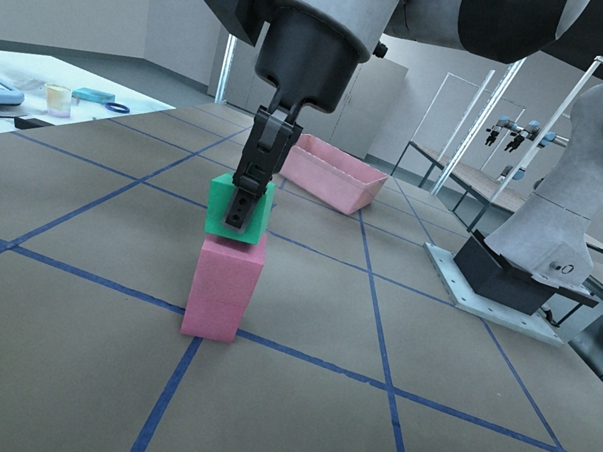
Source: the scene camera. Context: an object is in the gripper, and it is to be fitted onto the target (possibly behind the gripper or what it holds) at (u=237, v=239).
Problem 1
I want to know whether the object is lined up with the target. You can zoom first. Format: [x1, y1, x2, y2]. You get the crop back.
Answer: [160, 180, 280, 300]
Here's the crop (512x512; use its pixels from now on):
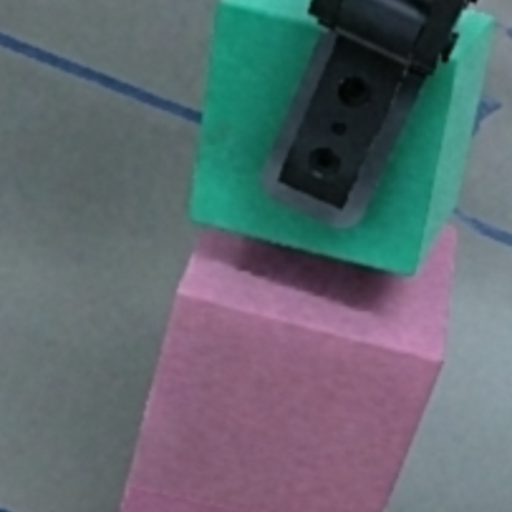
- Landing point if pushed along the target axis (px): (320, 250)
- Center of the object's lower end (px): (332, 213)
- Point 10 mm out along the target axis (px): (343, 220)
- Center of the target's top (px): (332, 254)

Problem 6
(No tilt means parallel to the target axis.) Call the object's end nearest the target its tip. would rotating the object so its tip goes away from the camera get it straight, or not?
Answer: yes

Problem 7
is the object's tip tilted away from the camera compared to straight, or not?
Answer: no
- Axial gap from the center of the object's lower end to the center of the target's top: 10.8 mm

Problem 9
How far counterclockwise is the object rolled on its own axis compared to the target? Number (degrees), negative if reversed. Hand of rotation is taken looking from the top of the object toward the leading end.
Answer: -11

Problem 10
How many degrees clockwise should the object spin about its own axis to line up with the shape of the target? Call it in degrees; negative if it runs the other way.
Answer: -11
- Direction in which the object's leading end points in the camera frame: [-0.23, 0.91, 0.33]

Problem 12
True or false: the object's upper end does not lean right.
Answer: true

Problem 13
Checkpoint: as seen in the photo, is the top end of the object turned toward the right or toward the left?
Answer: left
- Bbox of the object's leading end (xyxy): [186, 157, 456, 279]

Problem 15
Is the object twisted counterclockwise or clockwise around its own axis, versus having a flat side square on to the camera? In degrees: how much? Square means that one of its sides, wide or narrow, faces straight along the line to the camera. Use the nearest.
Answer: Clockwise, 13°
